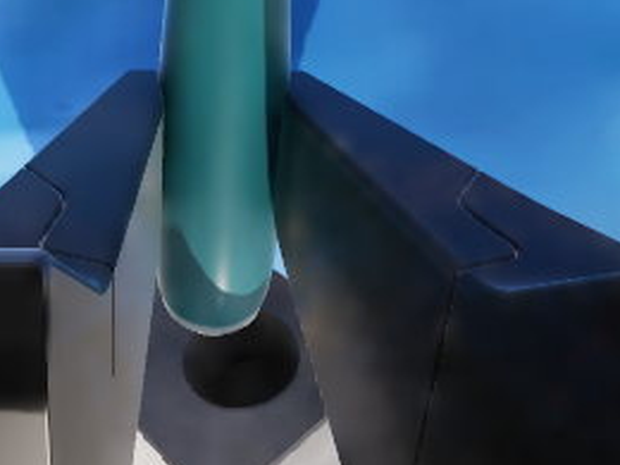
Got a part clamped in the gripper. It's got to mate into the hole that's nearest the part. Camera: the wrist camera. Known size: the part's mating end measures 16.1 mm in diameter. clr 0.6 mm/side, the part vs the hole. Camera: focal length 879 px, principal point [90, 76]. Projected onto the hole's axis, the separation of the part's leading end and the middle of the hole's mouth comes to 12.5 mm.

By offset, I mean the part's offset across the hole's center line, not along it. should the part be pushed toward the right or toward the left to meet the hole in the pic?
toward the right
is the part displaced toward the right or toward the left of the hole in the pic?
toward the left
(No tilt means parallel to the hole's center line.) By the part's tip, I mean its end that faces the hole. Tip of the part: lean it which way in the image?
Right
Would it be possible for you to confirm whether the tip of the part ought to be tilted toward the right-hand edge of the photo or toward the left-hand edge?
It ought to be tilted toward the right-hand edge.
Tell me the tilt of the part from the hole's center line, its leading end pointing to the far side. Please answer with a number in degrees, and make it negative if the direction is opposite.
+3.1
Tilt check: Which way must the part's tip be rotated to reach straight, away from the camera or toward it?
The tip must be rotated 3.1° toward the camera.
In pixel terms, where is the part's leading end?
[211, 304]
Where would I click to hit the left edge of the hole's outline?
[183, 373]
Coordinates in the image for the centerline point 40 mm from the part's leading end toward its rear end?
[223, 70]
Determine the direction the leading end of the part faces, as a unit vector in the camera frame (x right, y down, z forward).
[0.04, 0.82, 0.57]
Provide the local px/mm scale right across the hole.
6.8
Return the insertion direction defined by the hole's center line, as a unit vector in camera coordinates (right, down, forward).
[0.29, 0.80, 0.53]
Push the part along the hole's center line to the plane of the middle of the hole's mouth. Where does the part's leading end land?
[229, 360]
